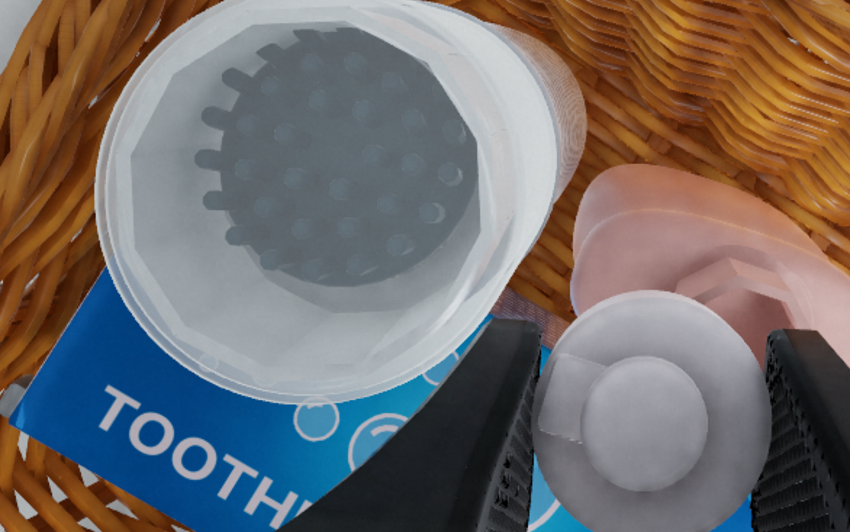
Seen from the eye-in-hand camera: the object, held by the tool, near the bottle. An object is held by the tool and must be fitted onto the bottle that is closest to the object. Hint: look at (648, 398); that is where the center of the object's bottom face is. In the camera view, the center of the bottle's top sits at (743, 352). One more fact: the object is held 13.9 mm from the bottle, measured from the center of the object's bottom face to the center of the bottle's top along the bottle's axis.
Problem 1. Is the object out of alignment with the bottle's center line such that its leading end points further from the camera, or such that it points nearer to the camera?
Further

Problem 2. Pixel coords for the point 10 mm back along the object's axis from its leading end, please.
(651, 414)

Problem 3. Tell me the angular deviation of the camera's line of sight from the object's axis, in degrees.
9
